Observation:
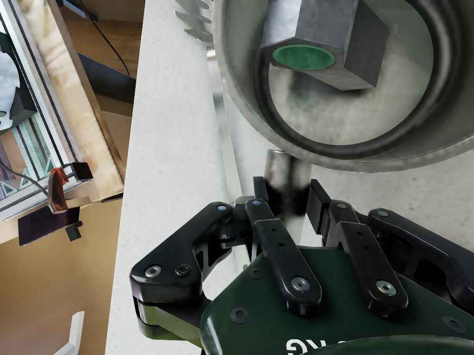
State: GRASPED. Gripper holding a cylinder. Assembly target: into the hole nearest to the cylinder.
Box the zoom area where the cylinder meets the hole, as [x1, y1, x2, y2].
[204, 0, 474, 270]
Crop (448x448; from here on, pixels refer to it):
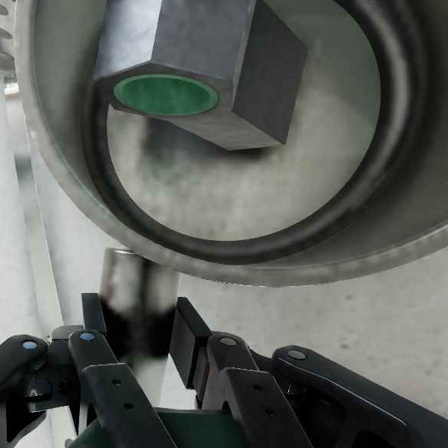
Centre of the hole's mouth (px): (164, 97)
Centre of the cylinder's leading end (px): (143, 250)
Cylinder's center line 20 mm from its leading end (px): (136, 298)
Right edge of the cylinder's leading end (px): (184, 254)
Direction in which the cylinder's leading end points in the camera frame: [0.10, -0.98, -0.18]
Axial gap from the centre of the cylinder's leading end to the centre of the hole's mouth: 61 mm
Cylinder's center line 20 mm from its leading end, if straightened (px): (133, 298)
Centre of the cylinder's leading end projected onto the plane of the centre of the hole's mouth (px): (175, 90)

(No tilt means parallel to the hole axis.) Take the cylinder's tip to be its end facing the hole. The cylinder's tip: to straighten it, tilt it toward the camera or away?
Away, by 4°.

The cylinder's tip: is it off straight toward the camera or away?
Toward, by 4°.

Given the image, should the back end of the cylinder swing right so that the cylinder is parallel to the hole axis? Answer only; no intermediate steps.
No

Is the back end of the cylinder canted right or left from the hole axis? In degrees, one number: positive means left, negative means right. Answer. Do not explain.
-3

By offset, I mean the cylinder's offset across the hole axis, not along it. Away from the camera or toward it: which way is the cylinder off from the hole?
toward

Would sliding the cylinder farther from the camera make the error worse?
No
